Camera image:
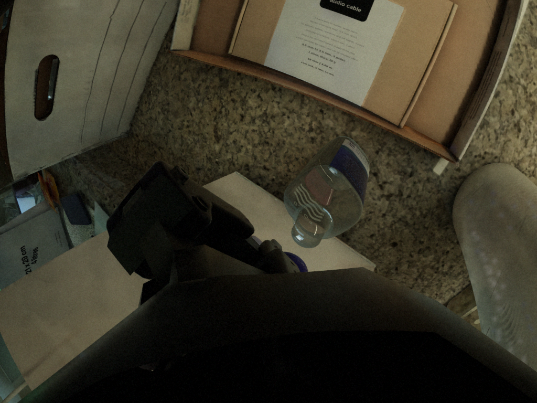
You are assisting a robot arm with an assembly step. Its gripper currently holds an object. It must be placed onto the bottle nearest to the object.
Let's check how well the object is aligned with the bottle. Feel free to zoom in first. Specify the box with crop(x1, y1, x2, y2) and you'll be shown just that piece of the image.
crop(240, 220, 350, 330)
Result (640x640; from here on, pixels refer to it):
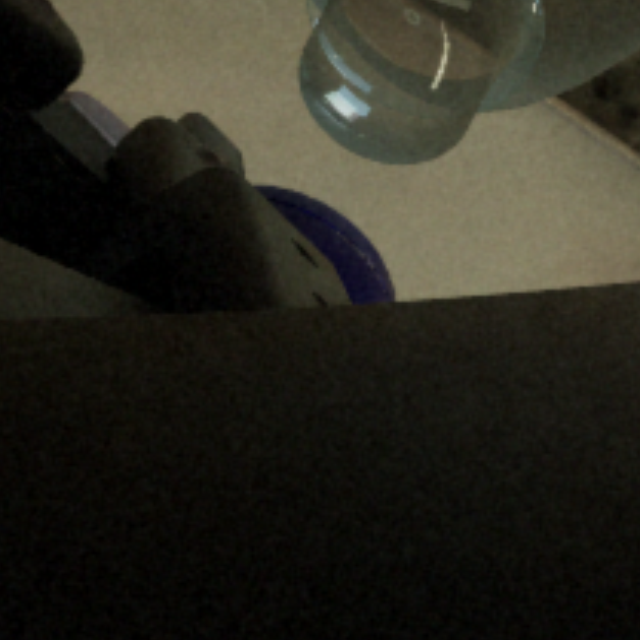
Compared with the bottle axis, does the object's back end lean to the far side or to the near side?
near side
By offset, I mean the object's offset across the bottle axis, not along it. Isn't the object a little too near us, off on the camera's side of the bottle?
No
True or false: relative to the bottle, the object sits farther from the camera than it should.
True
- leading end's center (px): (269, 297)
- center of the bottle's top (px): (384, 90)
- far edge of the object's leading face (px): (218, 387)
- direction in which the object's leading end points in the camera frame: [0.32, -0.27, 0.91]
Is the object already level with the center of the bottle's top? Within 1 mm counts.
no
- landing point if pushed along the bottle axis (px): (371, 109)
